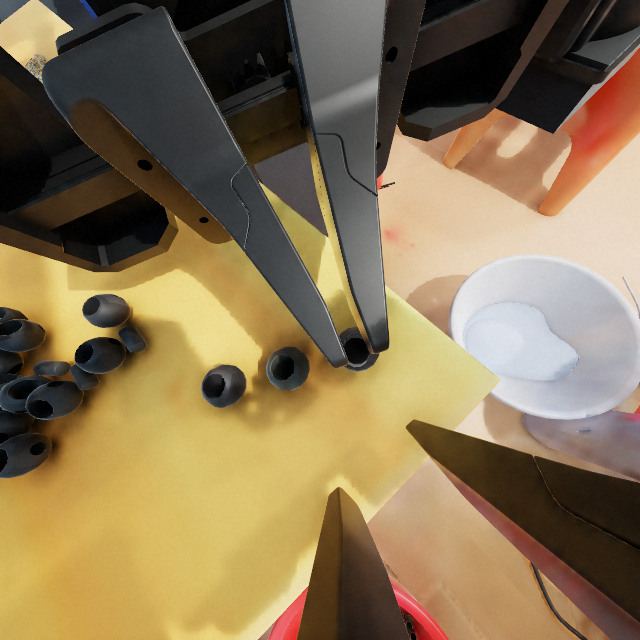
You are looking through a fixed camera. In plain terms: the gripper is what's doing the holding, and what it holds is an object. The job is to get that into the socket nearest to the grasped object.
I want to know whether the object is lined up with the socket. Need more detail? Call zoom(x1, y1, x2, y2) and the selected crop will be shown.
zoom(290, 320, 390, 420)
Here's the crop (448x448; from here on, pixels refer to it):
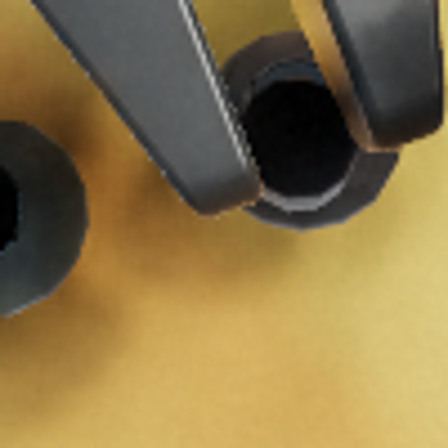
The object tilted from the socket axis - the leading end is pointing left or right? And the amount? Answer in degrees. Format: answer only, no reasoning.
Left, 0.5 degrees
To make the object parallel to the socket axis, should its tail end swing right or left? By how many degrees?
Left, 0.5 degrees
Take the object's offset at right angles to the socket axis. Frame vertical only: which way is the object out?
Toward the bottom
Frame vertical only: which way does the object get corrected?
Toward the top
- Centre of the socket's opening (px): (299, 117)
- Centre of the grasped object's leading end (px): (296, 158)
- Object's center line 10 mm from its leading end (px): (296, 142)
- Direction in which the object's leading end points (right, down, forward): [0.15, 0.26, 0.95]
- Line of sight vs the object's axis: 6.1 degrees
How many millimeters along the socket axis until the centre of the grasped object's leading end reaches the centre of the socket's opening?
Unclear from nearly end-on: about 0 to 10 mm. A look from the side would settle it.
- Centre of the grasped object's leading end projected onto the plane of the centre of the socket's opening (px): (296, 168)
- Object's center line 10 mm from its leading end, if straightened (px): (295, 144)
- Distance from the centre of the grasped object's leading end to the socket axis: 4.1 mm
